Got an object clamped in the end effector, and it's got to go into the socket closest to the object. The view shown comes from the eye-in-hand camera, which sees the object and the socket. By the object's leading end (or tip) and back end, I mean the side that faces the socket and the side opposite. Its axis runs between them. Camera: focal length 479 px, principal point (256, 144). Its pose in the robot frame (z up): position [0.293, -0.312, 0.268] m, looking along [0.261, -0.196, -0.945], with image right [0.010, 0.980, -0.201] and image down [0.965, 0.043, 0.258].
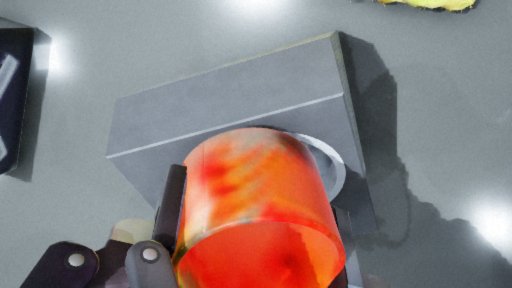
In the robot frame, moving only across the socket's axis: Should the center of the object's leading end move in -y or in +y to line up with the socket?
+y
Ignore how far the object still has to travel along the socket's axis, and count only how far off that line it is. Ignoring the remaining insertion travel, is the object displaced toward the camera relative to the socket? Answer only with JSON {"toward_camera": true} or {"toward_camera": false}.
{"toward_camera": true}
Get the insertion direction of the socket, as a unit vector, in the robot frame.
[-0.55, -0.22, -0.80]
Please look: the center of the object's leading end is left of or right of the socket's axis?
Left
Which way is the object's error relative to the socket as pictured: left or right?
Left
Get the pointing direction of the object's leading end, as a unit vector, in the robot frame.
[-0.46, -0.28, -0.84]
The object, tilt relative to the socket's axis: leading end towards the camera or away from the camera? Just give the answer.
Away
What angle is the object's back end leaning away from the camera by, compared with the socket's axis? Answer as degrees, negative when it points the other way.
-6
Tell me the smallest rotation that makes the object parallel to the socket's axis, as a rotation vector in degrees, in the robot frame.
[2, 5, -3]
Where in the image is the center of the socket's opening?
(269, 183)
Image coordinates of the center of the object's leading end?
(247, 176)
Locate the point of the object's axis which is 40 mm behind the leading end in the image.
(259, 265)
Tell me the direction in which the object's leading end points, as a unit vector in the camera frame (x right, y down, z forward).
[-0.11, -0.68, 0.73]
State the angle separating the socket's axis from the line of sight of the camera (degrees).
54°
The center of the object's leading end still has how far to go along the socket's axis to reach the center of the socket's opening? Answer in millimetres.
5.5 mm
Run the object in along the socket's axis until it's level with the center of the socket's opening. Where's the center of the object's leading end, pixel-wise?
(247, 165)
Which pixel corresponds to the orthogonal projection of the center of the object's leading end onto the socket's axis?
(270, 193)
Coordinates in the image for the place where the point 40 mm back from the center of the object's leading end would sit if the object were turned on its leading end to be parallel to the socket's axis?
(253, 271)
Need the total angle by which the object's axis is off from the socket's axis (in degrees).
7°
